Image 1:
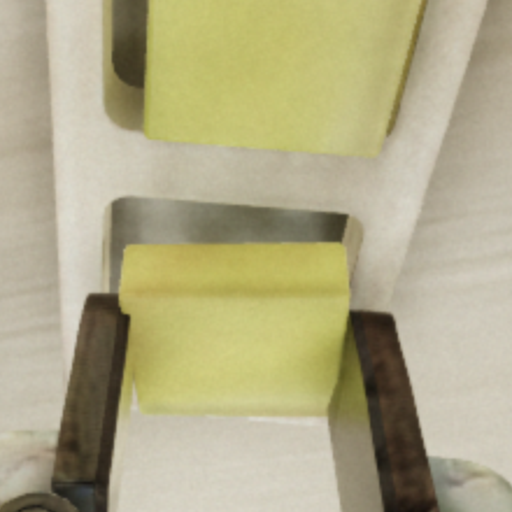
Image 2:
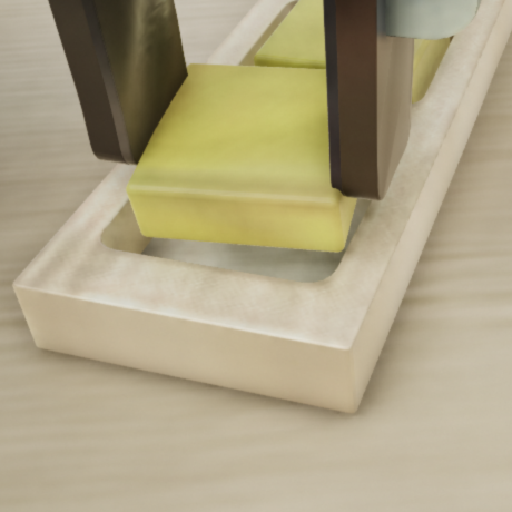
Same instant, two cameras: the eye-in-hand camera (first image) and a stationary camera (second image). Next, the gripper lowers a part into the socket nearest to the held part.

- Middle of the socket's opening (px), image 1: (222, 299)
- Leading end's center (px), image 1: (234, 308)
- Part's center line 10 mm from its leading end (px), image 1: (234, 358)
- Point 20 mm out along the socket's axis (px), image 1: (220, 394)
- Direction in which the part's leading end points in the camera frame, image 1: [0.07, -0.76, 0.64]
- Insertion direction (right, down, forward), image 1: [0.07, -0.68, 0.73]
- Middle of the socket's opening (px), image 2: (255, 189)
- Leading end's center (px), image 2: (265, 177)
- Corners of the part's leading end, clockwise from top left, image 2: (200, 111), (379, 121), (344, 256), (140, 239)
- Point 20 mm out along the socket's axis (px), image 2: (238, 83)
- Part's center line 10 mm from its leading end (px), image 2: (256, 130)
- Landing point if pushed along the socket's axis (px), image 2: (267, 188)
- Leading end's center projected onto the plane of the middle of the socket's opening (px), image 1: (234, 297)

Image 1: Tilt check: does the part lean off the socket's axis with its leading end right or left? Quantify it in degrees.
0°

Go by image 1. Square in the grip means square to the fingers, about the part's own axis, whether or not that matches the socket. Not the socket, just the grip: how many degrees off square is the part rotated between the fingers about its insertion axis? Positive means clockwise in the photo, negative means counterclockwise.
-6°

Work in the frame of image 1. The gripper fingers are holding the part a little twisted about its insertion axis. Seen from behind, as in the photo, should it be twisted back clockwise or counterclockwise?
Clockwise

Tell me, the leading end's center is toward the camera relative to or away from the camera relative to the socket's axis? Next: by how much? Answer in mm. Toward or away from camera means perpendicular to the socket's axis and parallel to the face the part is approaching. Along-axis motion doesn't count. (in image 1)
0.5 mm toward

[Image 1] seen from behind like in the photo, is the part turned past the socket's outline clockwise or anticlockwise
anticlockwise

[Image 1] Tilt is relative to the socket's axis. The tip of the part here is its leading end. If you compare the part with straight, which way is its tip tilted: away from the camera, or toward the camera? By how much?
Toward the camera, 7 degrees

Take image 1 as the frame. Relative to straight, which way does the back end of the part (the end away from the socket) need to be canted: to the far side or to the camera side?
Camera side
